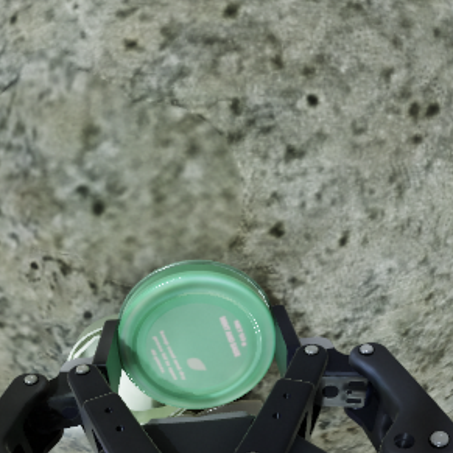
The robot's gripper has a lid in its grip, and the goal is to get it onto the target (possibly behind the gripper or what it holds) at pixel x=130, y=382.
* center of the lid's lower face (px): (196, 333)
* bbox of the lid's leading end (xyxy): [117, 258, 274, 394]
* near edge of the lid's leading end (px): (206, 259)
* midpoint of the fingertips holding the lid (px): (195, 325)
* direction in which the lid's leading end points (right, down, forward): [0.07, -0.18, 0.98]
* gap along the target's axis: 3 mm
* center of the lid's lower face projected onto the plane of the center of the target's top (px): (196, 329)
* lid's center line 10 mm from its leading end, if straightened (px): (196, 344)

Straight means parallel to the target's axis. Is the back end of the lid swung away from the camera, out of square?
No

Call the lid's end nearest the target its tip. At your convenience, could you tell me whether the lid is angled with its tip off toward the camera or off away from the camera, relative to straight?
Away

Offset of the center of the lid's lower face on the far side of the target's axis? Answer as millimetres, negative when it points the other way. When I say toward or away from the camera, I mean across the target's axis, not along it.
-35

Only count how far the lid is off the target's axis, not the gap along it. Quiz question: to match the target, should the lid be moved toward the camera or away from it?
Away from it
